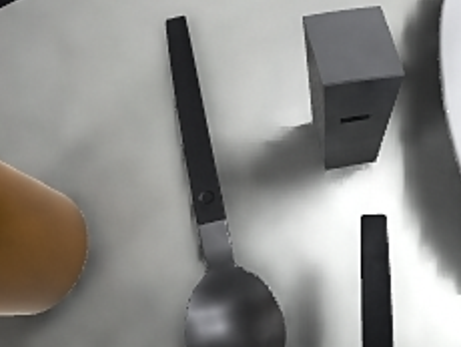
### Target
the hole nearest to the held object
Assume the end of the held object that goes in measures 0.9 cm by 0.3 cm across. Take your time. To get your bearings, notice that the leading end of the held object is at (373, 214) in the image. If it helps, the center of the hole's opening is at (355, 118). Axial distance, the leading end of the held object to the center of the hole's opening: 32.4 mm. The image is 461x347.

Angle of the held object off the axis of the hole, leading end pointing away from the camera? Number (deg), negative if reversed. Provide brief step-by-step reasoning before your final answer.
If it were straight, the held object would be seen about 79° from end-on
It's seen about 76° from end-on
Its back end leans 79 - 76 = 3° closer to the camera, so its leading end points farther from the camera
Final answer: 3

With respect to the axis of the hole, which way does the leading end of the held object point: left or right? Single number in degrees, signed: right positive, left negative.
10

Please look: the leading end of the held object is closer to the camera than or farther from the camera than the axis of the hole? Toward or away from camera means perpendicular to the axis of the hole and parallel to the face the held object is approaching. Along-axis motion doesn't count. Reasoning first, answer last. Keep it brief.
Leading end at (373, 214), hole at (355, 118)
Gap along the axis ≈ 32.4 mm
Pushed straight in, it lands at (351, 126)
Its miss has a component of 7.0 px farther from the camera
Scale that way ≈ 1.08 px/mm
Offset = 7.0 / 1.08 = 6.5 mm
Final answer: farther
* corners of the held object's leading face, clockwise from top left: (359, 213), (385, 212), (386, 214), (361, 215)
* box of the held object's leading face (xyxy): [359, 212, 386, 215]
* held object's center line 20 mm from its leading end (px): (375, 273)
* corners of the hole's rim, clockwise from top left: (340, 118), (372, 113), (370, 118), (339, 123)
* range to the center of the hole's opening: 16.4 cm
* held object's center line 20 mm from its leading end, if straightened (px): (386, 272)
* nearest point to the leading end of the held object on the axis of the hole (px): (379, 209)
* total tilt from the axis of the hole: 11°
